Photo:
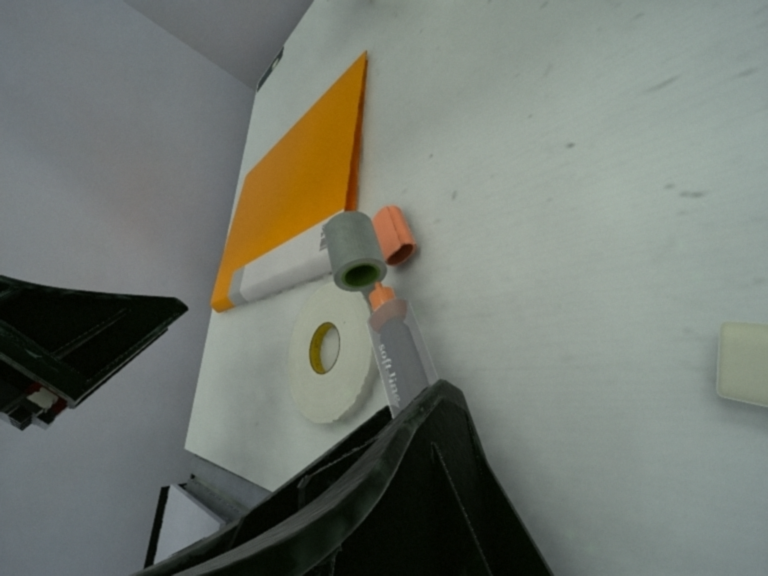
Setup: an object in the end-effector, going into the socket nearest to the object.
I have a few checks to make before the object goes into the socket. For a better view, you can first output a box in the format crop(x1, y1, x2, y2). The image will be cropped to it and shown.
crop(310, 250, 430, 370)
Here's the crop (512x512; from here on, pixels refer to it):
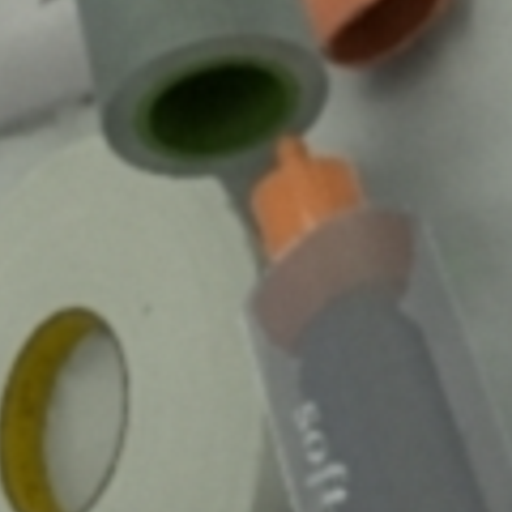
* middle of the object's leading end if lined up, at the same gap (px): (226, 143)
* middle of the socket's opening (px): (218, 110)
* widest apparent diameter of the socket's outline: 144 px
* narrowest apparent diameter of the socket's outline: 85 px
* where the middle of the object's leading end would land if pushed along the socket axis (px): (278, 106)
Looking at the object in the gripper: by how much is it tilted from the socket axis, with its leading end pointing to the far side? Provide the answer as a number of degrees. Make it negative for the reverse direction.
-2.0
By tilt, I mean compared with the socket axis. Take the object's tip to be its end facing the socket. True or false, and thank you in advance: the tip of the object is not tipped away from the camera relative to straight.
True
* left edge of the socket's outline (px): (148, 130)
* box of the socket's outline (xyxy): [147, 64, 287, 153]
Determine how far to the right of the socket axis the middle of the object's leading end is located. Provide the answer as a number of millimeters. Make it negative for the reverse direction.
+6.7
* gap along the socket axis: 4.6 mm
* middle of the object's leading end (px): (287, 138)
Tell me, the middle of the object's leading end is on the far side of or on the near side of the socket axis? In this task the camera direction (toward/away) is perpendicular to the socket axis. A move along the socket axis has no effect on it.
far side
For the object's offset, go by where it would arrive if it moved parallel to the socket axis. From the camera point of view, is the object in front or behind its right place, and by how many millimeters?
Behind, 2.3 mm
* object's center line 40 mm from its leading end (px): (395, 470)
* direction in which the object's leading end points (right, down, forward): [-0.27, -0.81, 0.51]
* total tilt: 2.3°
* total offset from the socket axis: 7.1 mm
